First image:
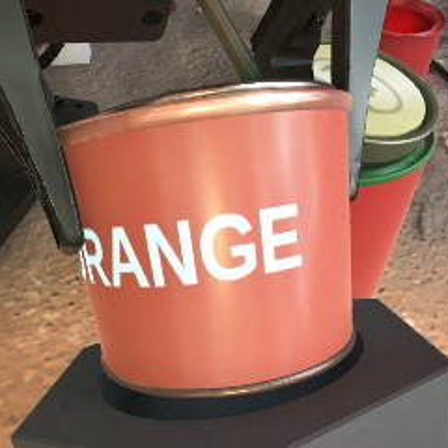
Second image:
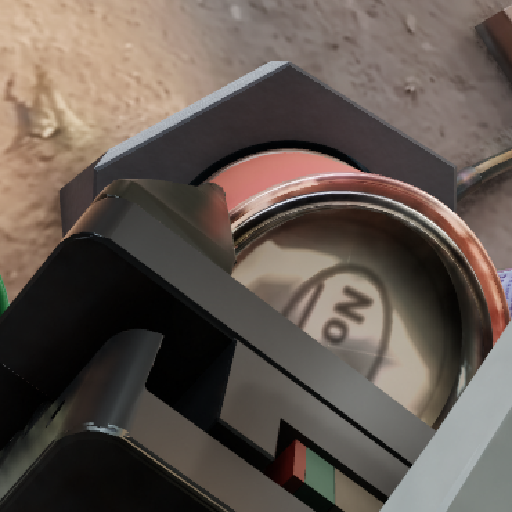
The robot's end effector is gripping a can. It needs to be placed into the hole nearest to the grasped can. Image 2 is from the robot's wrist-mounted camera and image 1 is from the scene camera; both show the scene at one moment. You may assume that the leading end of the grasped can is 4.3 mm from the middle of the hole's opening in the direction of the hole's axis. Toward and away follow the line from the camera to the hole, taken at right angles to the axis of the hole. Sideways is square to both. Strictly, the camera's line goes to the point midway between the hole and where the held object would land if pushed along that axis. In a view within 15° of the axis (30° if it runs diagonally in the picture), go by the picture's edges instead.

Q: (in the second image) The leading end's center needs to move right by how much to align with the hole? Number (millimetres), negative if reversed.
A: +0.2
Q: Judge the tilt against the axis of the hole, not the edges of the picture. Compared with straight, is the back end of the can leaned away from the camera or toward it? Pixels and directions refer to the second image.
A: Toward the camera
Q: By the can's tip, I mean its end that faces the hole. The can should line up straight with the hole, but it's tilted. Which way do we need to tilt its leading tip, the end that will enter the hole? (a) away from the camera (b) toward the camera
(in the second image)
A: b
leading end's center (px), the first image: (227, 341)
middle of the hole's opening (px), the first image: (228, 353)
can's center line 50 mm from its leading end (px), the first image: (207, 175)
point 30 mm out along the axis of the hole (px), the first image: (211, 262)
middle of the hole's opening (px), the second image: (283, 274)
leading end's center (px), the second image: (285, 278)
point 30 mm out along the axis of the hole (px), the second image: (302, 313)
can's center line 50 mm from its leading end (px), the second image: (319, 341)
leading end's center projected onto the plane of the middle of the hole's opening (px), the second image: (282, 273)
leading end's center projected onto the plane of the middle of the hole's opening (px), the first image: (229, 353)
